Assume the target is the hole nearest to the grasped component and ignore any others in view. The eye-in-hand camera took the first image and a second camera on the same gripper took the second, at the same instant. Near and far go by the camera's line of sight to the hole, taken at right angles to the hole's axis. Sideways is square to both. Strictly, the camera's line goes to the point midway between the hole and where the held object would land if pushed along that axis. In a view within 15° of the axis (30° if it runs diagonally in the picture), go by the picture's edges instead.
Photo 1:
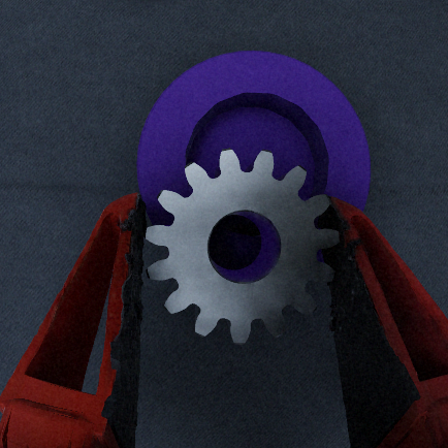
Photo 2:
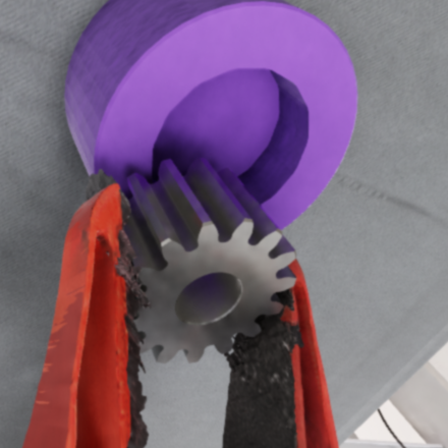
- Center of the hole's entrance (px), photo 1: (258, 162)
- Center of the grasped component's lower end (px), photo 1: (233, 242)
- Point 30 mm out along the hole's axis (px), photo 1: (279, 140)
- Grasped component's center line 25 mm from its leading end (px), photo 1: (244, 246)
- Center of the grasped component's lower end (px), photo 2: (171, 230)
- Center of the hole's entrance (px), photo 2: (232, 151)
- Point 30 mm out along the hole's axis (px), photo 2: (293, 218)
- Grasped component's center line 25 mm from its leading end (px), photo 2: (208, 297)
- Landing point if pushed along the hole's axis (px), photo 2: (163, 216)
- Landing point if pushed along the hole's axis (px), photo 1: (231, 241)
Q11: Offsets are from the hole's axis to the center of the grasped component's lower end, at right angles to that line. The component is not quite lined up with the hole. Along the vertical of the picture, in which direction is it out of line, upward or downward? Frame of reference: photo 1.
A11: Downward
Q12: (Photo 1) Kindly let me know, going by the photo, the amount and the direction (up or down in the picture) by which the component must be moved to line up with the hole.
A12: Up, 22.7 mm
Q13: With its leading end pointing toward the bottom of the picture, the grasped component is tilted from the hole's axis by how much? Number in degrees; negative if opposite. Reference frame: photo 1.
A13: -1
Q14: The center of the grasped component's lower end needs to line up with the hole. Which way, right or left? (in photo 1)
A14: Right
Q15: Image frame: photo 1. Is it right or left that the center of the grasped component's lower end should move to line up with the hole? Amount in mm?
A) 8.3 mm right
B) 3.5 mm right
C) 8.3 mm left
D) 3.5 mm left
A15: A
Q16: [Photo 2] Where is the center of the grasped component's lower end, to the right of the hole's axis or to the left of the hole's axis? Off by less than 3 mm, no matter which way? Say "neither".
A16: Left
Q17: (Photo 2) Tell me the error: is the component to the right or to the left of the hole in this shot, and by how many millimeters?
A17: To the left, 23.9 millimeters
